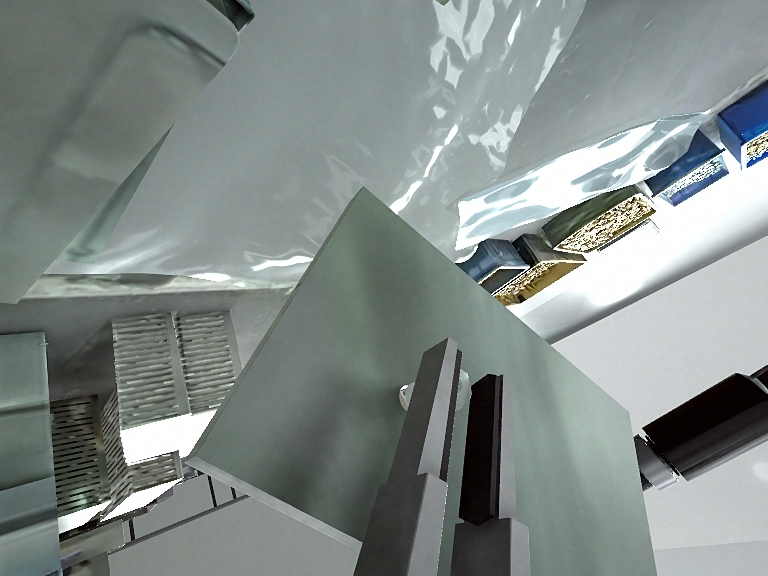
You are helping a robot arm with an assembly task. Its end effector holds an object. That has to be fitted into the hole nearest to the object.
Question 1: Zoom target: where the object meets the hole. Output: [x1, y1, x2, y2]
[360, 360, 460, 460]
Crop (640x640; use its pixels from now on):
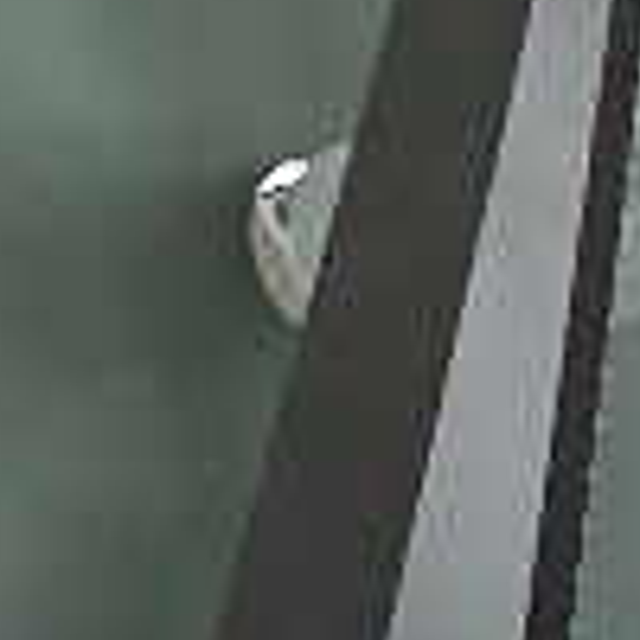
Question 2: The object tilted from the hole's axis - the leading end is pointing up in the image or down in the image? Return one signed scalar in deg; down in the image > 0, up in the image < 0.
-3
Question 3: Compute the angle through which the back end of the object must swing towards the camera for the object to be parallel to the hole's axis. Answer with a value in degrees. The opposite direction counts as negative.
-7
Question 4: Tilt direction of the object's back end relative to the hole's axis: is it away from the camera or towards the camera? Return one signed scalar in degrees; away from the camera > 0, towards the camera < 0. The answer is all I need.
-7
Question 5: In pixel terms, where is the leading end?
(355, 234)
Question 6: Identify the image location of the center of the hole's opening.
(321, 248)
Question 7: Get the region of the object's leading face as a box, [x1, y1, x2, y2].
[282, 145, 425, 326]
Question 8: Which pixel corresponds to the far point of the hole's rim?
(381, 226)
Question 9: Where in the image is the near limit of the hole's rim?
(258, 272)
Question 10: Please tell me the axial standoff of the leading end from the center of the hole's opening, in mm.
3.4 mm
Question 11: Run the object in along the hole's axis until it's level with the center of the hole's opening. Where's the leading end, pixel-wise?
(321, 247)
